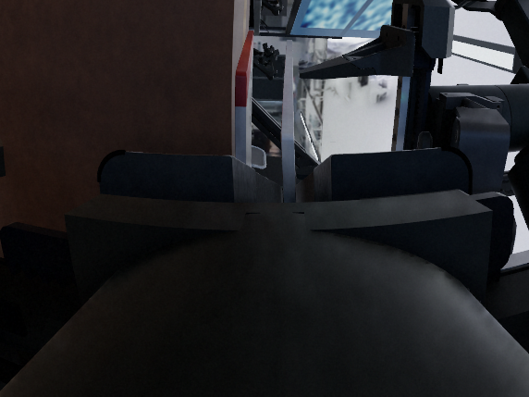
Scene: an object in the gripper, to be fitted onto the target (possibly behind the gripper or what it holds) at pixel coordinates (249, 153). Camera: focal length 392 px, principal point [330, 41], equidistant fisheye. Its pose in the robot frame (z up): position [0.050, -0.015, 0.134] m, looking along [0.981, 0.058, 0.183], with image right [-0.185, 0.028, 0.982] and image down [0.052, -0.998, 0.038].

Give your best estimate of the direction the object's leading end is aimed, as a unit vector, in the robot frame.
[0.09, -0.04, -1.00]

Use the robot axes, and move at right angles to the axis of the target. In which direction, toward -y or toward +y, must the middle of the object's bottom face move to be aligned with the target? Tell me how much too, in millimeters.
+y, 11 mm

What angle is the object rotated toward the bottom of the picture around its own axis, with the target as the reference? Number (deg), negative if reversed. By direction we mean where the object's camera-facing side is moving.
+4

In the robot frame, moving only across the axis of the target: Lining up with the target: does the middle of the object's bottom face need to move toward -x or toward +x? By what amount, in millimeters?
Hard to tell from this view: somewhere between 7 mm +x and 18 mm +x. I'd look again from closer, or from another side.

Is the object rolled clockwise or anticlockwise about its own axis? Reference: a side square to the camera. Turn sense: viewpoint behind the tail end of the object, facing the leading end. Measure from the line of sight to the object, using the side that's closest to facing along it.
anticlockwise

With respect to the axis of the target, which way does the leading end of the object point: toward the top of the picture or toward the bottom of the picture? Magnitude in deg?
down, 1°

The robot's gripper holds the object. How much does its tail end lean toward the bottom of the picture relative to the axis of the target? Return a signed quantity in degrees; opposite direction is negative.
-1

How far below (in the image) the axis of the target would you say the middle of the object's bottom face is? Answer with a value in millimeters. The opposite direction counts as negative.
+15

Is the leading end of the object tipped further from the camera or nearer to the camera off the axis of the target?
further

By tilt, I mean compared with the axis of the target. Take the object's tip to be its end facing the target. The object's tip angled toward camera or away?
away

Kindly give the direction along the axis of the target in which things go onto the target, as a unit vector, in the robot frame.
[0.00, 0.00, -1.00]

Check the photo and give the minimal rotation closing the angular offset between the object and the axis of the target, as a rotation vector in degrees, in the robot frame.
[2, 5, 0]

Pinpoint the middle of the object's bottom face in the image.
[287, 179]

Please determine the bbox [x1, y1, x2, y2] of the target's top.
[247, 29, 253, 338]

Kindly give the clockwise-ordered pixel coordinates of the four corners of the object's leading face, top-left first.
[286, 39], [290, 196], [295, 369], [280, 135]

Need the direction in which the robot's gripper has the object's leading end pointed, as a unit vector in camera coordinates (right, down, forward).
[-1.00, 0.01, -0.10]

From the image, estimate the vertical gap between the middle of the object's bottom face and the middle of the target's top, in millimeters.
21 mm
